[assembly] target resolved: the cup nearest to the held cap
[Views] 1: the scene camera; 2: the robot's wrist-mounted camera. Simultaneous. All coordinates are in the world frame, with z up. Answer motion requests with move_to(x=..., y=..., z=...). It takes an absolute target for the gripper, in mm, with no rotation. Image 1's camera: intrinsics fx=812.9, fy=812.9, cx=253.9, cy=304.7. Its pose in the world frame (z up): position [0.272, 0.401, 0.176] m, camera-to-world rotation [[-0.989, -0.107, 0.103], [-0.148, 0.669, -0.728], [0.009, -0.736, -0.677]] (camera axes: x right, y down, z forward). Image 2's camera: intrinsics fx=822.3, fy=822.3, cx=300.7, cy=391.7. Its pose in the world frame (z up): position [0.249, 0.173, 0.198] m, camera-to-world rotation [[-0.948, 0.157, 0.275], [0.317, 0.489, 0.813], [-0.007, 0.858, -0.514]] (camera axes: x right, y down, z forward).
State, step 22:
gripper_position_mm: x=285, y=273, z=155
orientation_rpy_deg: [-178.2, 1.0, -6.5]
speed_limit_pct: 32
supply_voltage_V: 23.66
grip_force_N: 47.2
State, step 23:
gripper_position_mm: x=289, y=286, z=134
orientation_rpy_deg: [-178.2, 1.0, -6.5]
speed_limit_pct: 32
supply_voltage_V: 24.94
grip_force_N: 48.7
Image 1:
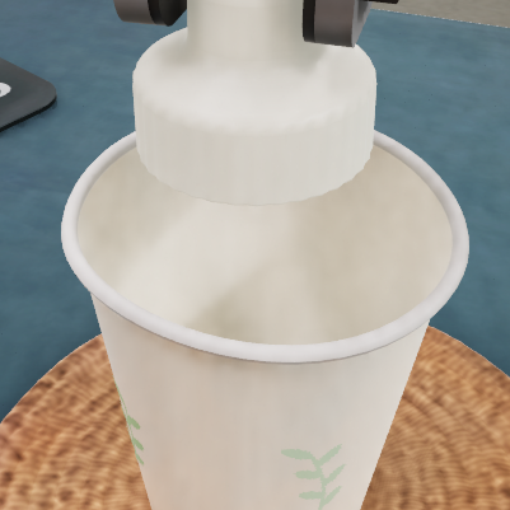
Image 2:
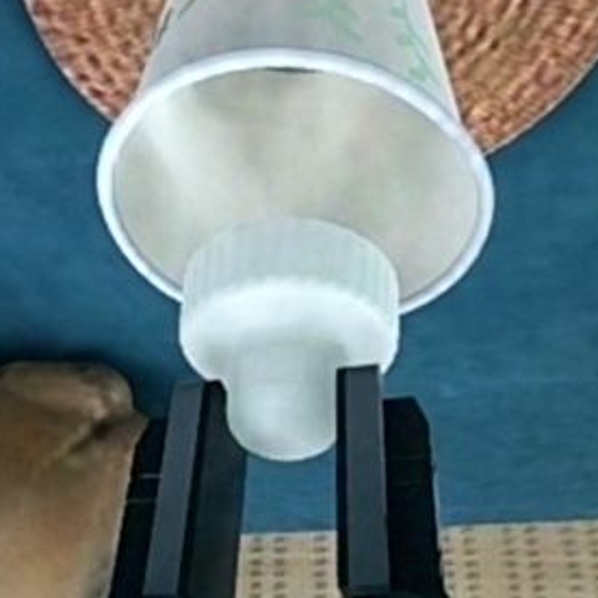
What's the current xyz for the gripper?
x=289, y=286, z=134
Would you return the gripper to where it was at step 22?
move_to(x=285, y=273, z=155)
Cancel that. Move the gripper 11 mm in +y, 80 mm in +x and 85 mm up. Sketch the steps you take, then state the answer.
Now at x=289, y=286, z=134
Move by x=80, y=11, z=85
x: 289 + 80 = 369
y: 286 + 11 = 297
z: 134 + 85 = 219
Answer: move_to(x=369, y=297, z=219)
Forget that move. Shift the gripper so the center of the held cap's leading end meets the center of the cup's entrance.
move_to(x=287, y=284, z=120)
